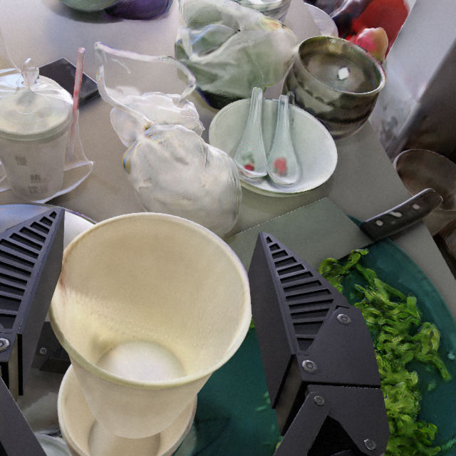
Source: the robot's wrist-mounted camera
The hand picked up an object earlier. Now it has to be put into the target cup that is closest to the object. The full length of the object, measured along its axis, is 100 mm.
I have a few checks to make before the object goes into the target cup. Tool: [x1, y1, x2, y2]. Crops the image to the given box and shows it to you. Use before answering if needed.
[40, 186, 310, 456]
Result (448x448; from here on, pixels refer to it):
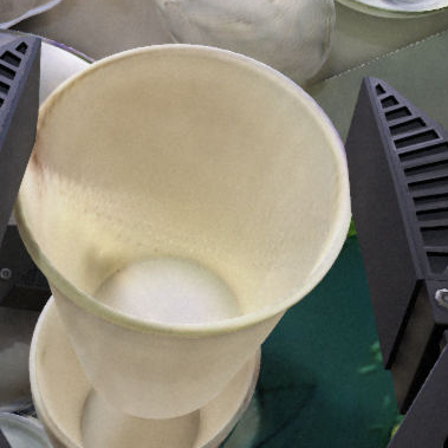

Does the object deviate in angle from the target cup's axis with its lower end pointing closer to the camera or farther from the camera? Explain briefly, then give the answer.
If it were straight, the object would be seen about 19° from end-on
It's seen about 22° from end-on
Its back end leans 22 - 19 = 3° farther from the camera, so its lower end points closer to the camera
Answer: Closer

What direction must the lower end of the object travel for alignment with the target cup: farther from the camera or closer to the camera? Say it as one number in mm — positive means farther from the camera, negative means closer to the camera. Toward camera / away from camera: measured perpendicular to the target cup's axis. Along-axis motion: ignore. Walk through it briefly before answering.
Lower end at (161, 336), target cup at (148, 348)
Gap along the axis ≈ 26.1 mm
Pushed straight in, it lands at (157, 362)
Its miss has a component of 13.1 px closer to the camera
Scale that way ≈ 2.89 px/mm
Offset = 13.1 / 2.89 = 4.5 mm
Answer: 4.5
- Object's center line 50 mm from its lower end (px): (173, 266)
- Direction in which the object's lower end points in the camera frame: [-0.20, 0.63, 0.75]
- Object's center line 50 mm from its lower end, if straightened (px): (172, 275)
